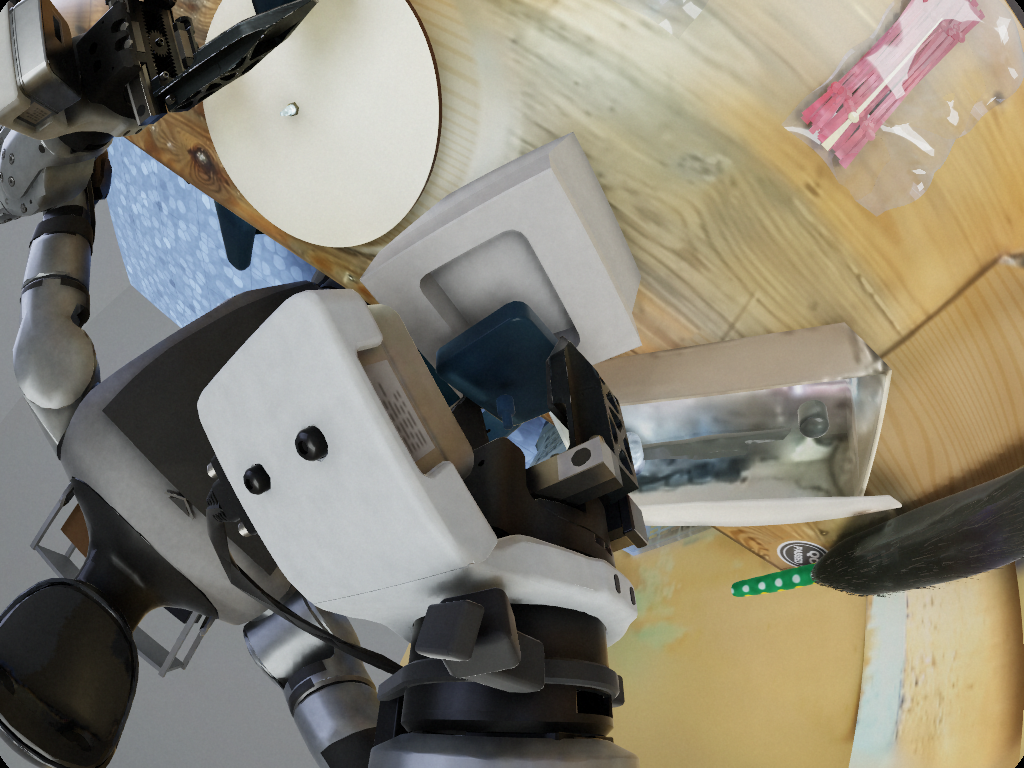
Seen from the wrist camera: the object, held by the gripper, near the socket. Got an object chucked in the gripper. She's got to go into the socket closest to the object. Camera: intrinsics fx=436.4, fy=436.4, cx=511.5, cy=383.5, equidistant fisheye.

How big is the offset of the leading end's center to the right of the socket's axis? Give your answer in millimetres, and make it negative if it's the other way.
7.0

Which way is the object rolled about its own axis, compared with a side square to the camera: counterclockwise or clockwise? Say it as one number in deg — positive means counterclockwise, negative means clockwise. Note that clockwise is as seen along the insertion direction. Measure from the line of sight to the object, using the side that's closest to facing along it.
29

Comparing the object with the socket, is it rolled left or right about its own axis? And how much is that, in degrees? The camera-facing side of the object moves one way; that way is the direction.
6° left

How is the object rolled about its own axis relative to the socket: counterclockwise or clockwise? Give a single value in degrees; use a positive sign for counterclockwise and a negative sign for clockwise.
6

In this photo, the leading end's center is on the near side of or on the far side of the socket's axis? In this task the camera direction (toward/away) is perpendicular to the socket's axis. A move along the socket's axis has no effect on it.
far side

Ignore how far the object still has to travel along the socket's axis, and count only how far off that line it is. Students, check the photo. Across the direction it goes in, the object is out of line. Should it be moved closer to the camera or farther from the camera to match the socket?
Closer

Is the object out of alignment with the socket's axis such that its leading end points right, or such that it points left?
left

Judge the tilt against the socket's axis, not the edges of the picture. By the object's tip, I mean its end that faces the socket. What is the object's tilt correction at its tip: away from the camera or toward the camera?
The tip needs 7° away from the camera.

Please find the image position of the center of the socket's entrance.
(504, 312)

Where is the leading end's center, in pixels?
(515, 363)

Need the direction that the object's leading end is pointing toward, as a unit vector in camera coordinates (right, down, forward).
[-0.11, -0.75, 0.66]

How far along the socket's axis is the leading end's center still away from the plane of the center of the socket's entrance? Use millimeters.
11.5 mm

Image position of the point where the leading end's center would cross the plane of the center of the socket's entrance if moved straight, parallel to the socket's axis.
(516, 348)

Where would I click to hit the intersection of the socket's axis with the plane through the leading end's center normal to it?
(502, 326)

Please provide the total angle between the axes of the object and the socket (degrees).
12
